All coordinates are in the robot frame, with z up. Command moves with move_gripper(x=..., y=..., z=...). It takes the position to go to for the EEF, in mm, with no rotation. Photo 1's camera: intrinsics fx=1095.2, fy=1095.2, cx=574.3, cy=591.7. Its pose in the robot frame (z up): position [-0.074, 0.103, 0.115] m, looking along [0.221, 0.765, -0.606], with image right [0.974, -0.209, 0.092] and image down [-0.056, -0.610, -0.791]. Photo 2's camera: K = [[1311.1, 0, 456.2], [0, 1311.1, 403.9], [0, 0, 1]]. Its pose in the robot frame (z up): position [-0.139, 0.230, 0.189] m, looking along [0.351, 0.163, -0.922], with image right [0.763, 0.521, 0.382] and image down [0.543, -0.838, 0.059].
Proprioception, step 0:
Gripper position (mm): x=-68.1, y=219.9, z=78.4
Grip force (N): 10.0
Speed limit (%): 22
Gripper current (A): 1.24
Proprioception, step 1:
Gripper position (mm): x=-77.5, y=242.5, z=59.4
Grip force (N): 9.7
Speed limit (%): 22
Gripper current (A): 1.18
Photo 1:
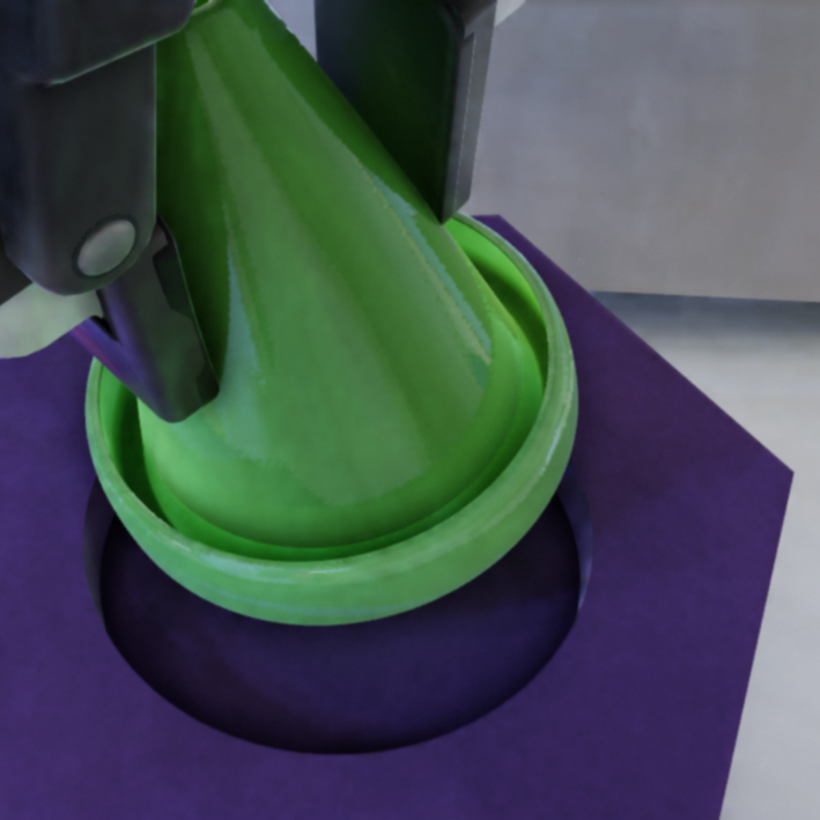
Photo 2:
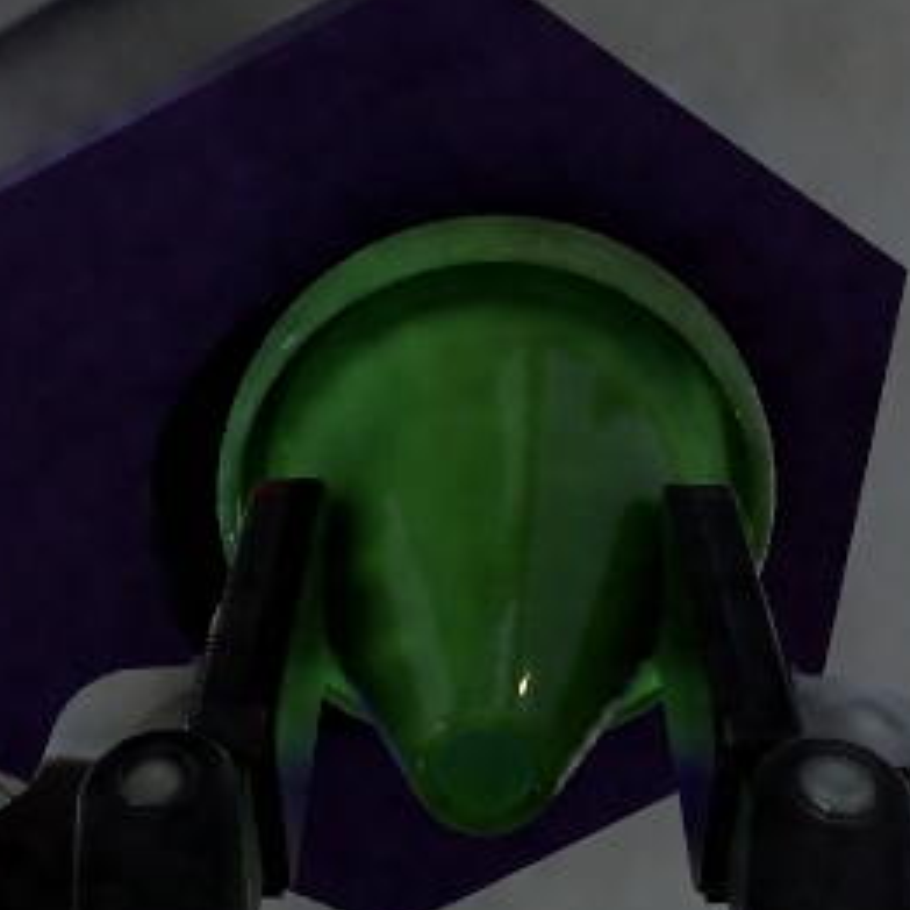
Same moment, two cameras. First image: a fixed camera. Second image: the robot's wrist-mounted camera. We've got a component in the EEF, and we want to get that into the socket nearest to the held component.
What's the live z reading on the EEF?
59.4 mm

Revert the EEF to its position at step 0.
move_gripper(x=-68.1, y=219.9, z=78.4)
